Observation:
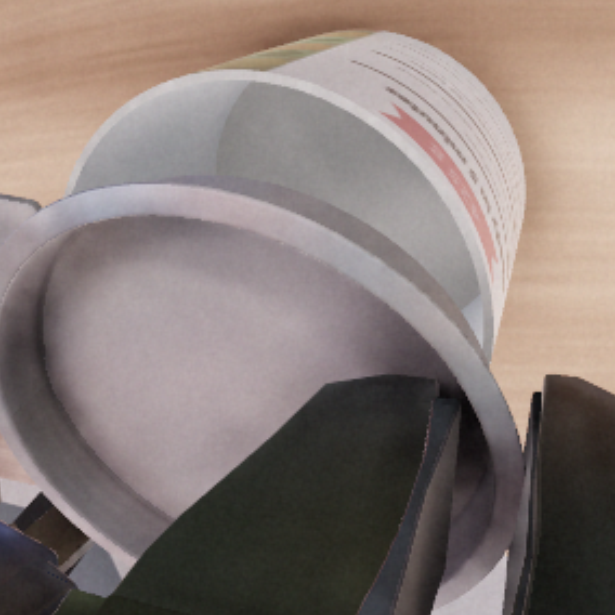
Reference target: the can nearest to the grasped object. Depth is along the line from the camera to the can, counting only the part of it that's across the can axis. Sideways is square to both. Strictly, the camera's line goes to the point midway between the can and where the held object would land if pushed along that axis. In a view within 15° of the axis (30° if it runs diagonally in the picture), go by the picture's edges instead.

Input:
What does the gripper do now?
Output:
Tilt the grasped object's rear end 6 degrees to the left and 3 degrees toward the viewer, pivoting on its leading end. Shift the grasped object 7 mm to the left and 3 mm toward the viewer. Then push it straight in.
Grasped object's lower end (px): [251, 403]
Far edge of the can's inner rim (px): [159, 435]
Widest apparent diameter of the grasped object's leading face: 484 px
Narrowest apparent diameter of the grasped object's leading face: 344 px
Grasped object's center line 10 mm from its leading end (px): [221, 460]
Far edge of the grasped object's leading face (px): [163, 505]
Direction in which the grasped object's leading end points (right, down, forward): [0.21, -0.57, 0.80]
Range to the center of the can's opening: 9.1 cm
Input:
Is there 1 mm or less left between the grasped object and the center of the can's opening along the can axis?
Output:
No
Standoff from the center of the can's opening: 10 mm
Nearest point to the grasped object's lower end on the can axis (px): [214, 352]
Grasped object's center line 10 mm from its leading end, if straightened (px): [216, 453]
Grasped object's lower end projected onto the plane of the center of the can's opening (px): [282, 360]
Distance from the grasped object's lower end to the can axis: 8 mm
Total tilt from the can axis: 6 degrees
